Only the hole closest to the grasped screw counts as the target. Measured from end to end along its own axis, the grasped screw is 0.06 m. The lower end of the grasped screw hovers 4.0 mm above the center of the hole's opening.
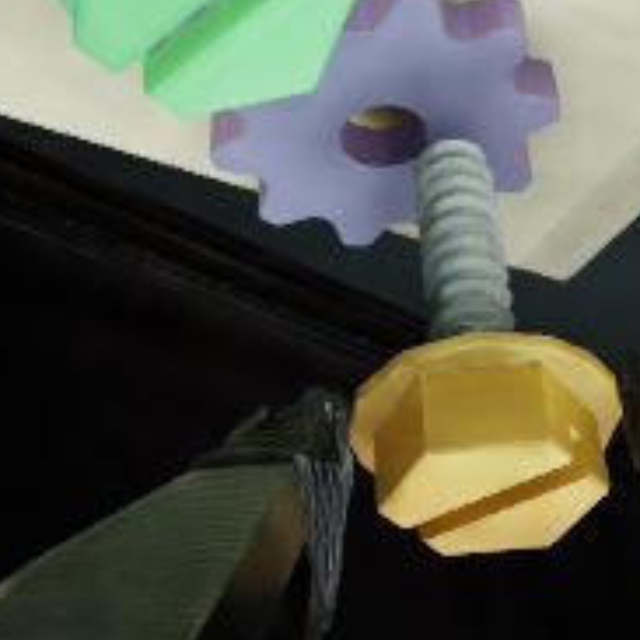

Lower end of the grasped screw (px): (449, 163)
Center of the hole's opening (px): (383, 138)
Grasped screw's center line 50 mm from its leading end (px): (481, 435)
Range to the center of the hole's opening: 17.2 cm
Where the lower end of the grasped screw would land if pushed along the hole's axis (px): (446, 144)
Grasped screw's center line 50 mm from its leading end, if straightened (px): (488, 455)
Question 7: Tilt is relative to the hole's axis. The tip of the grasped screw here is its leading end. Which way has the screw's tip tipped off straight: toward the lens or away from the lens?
Away from the lens, by 6°.
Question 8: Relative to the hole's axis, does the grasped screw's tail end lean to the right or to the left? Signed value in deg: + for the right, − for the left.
-1
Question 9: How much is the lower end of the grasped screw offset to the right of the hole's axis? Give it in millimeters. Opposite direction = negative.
+9.6
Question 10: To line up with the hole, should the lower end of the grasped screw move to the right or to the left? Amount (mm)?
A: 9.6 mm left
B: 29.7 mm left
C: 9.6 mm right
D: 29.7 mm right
A
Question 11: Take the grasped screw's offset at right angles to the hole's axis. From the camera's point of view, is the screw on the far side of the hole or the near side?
The far side
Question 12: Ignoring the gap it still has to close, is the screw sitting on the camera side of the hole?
No
